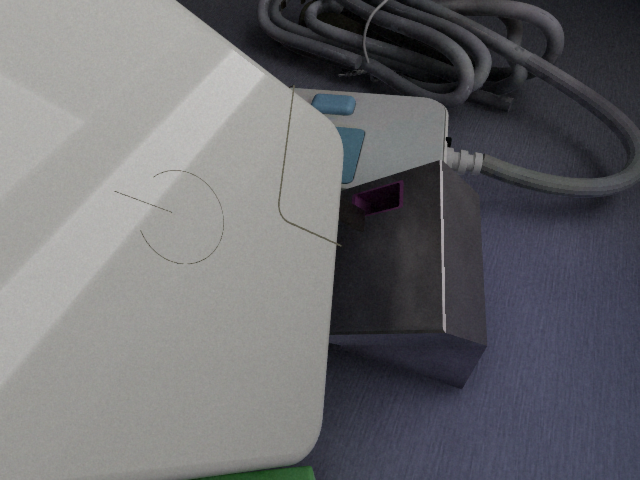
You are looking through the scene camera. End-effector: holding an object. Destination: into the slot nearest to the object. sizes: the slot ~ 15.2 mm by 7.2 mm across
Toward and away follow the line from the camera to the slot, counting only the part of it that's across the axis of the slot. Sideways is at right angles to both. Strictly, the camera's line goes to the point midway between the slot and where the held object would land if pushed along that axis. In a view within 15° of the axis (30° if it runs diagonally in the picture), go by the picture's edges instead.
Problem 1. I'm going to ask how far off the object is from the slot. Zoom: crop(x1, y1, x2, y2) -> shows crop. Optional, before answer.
crop(170, 90, 450, 370)
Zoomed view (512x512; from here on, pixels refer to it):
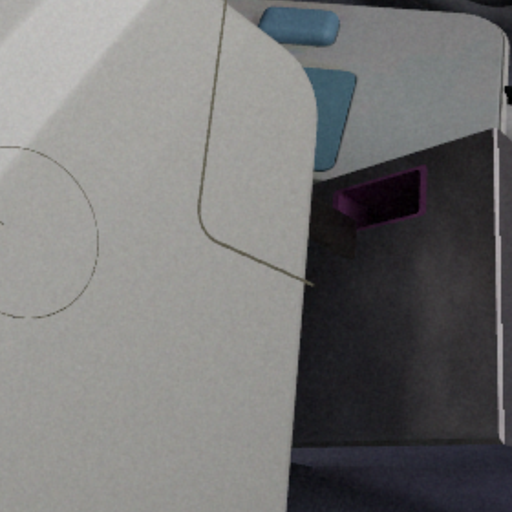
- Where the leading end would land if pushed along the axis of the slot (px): [338, 258]
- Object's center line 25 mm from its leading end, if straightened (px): [199, 185]
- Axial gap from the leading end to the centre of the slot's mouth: 0.5 cm
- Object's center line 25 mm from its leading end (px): [200, 187]
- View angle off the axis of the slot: 42°
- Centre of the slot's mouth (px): [376, 202]
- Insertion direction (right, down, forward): [0.66, 0.30, 0.69]
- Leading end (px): [319, 248]
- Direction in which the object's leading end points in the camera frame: [0.66, 0.29, 0.70]
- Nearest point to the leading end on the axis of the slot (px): [358, 190]

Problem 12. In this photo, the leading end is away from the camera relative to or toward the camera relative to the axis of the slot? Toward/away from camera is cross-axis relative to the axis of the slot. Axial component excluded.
Away

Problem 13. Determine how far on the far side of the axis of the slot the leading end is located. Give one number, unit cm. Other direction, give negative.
0.1

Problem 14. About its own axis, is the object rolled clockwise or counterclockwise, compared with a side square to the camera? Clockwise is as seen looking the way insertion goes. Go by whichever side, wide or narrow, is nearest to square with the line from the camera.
Counterclockwise
